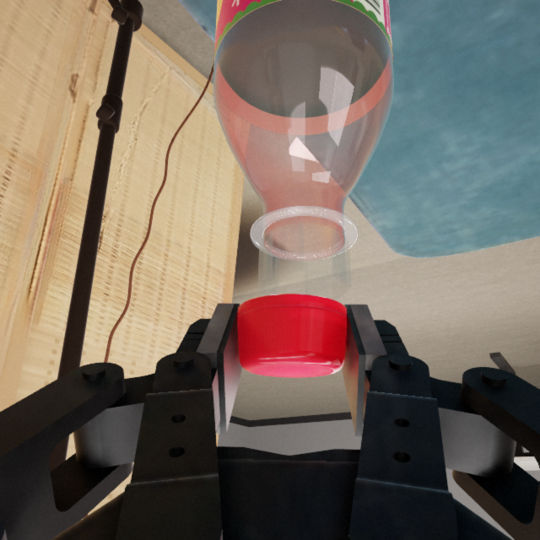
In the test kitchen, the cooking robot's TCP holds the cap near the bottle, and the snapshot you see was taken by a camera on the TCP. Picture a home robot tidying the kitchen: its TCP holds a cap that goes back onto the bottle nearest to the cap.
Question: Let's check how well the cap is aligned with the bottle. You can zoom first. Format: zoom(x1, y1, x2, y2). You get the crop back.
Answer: zoom(200, 240, 380, 420)
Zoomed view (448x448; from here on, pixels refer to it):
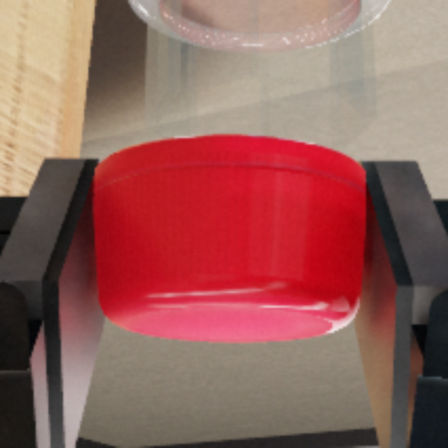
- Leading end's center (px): (229, 174)
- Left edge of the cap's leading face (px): (95, 173)
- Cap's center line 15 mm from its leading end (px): (228, 300)
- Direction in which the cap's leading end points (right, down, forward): [0.02, -0.94, 0.35]
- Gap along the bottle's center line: 3.7 mm
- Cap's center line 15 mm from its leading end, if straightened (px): (229, 298)
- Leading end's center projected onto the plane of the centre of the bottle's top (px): (229, 144)
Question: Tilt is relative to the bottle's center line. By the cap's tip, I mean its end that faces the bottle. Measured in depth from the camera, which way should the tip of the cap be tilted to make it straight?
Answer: Away from the camera
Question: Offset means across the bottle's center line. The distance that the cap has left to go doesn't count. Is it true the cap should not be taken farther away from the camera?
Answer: Yes
